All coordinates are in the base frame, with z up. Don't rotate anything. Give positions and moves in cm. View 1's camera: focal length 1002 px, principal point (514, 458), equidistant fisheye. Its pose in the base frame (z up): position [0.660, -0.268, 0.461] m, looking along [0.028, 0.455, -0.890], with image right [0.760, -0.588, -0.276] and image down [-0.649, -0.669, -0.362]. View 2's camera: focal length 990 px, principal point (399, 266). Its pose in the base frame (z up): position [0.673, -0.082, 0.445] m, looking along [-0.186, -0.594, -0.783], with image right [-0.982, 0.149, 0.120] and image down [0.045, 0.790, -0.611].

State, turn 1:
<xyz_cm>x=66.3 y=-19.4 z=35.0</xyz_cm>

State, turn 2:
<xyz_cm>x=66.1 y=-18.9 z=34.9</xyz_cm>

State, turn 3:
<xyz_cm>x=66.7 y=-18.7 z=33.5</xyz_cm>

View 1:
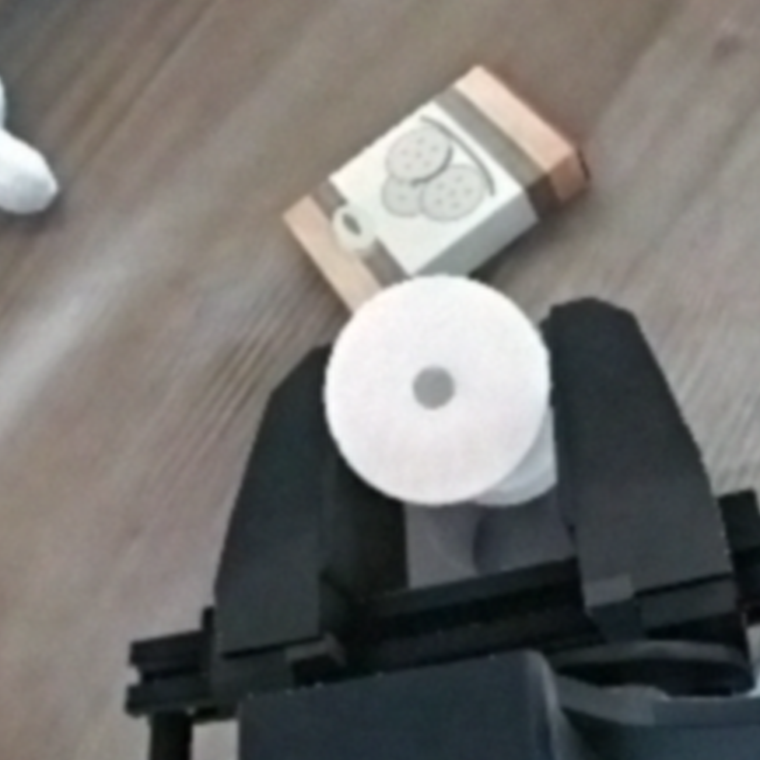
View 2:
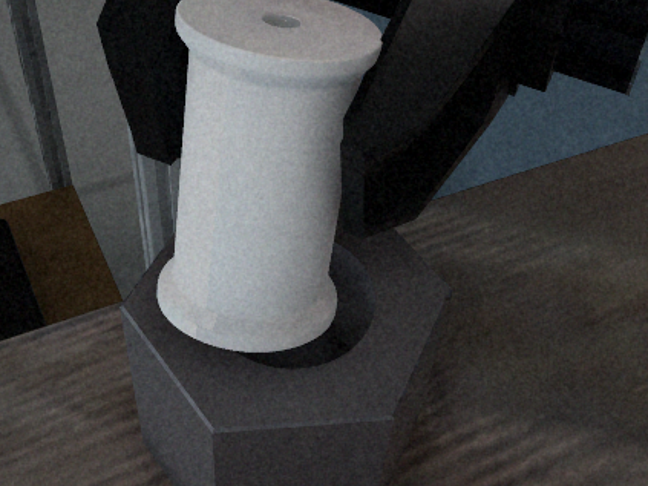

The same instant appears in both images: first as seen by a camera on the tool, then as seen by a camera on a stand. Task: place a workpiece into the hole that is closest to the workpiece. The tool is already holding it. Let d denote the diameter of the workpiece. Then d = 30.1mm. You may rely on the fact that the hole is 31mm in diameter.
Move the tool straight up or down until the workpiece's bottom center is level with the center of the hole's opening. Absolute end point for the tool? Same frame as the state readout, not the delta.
x=66.7 y=-18.7 z=32.5
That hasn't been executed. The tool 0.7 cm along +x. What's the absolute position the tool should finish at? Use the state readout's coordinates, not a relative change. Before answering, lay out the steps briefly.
Now at x=66.7 y=-18.7 z=33.5
Move by x=0.7 y=0.0 z=0.0
x: 66.7 + 0.7 = 67.4
y: -18.7 + 0.0 = -18.7
z: 33.5 + 0.0 = 33.5
Answer: x=67.4 y=-18.7 z=33.5
